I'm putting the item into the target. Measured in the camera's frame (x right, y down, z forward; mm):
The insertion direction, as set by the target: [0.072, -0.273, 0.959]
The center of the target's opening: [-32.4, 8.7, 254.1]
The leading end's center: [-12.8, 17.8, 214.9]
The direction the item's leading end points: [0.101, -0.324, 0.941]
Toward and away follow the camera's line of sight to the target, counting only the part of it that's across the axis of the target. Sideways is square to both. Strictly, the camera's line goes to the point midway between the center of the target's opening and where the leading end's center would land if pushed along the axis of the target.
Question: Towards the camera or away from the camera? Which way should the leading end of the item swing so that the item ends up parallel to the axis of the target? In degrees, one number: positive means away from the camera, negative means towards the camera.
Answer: 3.5
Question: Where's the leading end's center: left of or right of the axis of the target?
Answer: right
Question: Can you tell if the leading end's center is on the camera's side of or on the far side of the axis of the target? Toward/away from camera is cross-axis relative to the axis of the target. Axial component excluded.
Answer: camera's side
